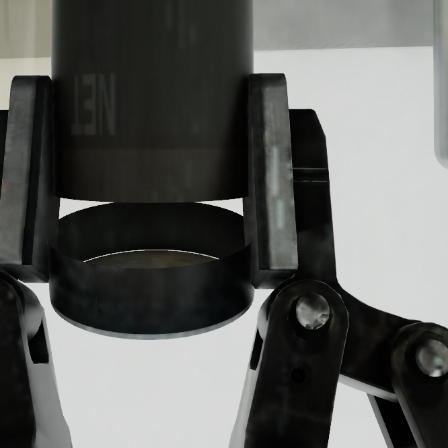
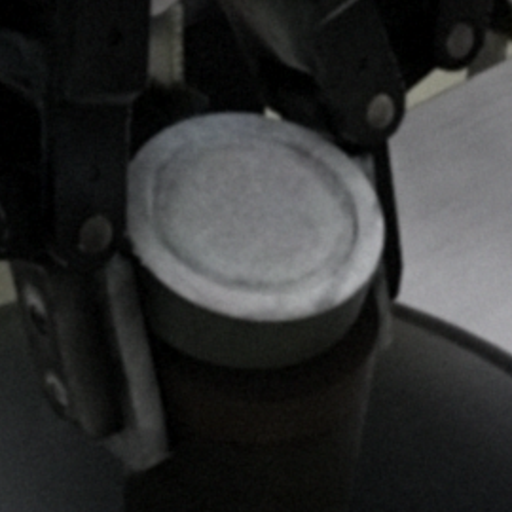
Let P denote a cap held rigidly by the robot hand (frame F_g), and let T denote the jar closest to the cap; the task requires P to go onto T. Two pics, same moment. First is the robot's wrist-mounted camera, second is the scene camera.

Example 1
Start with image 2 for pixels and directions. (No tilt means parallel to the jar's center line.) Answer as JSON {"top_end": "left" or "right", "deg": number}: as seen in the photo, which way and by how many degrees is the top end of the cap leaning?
{"top_end": "right", "deg": 7}
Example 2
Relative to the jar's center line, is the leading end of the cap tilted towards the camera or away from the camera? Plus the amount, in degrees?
Away, 9 degrees
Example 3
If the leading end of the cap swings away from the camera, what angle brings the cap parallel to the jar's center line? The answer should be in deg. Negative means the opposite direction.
-9
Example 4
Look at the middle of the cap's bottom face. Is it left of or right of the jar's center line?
Left
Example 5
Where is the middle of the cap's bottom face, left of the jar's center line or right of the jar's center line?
Left
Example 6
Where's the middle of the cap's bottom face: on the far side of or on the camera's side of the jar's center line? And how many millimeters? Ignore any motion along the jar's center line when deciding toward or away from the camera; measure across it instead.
Far side, 3.0 mm
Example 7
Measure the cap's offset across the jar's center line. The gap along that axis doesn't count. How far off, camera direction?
3.0 mm too far from the camera.
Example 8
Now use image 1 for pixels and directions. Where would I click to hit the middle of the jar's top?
[153, 193]
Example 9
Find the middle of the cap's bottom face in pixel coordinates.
[150, 228]
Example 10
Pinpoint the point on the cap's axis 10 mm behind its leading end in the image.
[151, 277]
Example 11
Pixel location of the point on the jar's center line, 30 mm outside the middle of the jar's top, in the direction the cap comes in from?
[154, 342]
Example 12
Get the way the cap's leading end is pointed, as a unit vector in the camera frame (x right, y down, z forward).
[-0.02, -0.98, -0.20]
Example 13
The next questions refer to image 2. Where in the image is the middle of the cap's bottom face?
[238, 262]
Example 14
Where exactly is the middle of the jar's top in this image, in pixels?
[253, 306]
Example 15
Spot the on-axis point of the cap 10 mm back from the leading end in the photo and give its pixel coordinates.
[250, 222]
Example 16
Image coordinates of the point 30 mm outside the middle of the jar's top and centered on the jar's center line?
[267, 158]
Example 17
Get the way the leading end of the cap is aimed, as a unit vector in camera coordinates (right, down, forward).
[-0.13, 0.61, 0.78]
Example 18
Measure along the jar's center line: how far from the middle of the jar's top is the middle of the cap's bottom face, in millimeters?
6.5 mm
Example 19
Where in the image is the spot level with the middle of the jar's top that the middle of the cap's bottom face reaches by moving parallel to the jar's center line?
[236, 292]
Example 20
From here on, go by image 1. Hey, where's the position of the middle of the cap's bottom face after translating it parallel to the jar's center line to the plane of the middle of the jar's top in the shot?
[150, 195]
